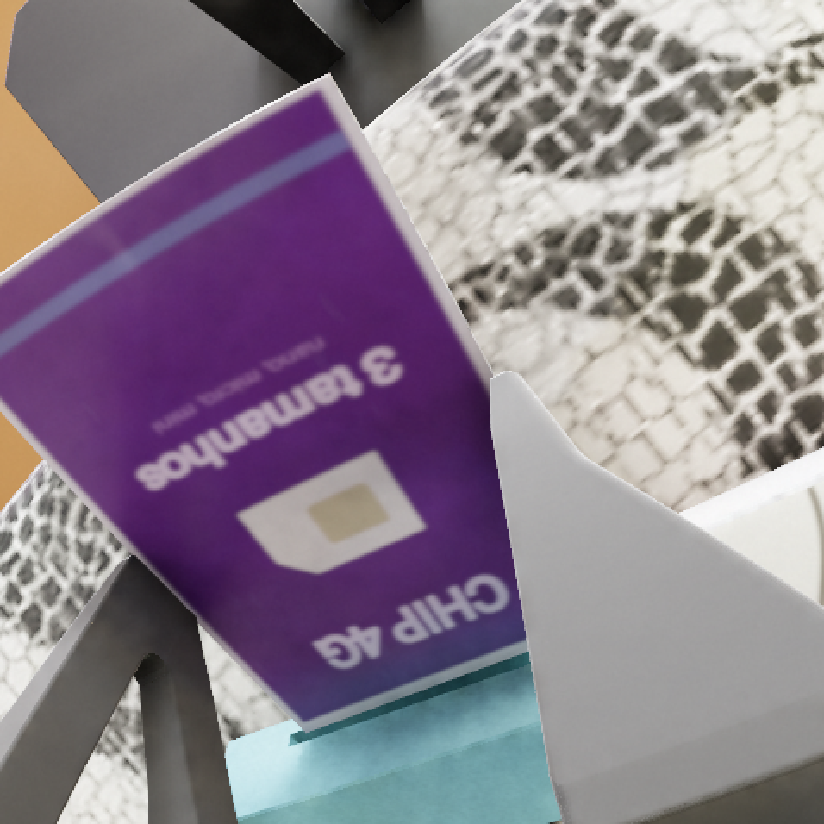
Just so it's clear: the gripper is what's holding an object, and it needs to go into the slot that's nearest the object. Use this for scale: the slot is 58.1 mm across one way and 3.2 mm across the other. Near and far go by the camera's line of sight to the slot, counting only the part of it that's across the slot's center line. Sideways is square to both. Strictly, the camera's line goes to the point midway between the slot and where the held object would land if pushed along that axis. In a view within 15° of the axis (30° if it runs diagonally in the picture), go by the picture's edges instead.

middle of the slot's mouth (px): (433, 690)
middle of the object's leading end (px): (452, 674)
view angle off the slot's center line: 51°
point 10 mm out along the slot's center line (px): (406, 651)
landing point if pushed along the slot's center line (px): (459, 685)
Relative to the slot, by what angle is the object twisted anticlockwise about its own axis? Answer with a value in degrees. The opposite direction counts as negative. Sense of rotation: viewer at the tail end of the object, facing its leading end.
1
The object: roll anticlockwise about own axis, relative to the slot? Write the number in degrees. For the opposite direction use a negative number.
1
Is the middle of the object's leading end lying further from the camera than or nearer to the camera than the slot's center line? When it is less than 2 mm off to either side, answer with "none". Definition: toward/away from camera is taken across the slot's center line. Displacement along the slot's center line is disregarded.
nearer
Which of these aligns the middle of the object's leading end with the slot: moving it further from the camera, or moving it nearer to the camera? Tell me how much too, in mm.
2.6 mm further
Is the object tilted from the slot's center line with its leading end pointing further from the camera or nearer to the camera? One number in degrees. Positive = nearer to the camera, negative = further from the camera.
-6
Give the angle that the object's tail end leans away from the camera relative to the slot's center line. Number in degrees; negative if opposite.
-6
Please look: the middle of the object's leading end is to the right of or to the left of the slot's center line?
right
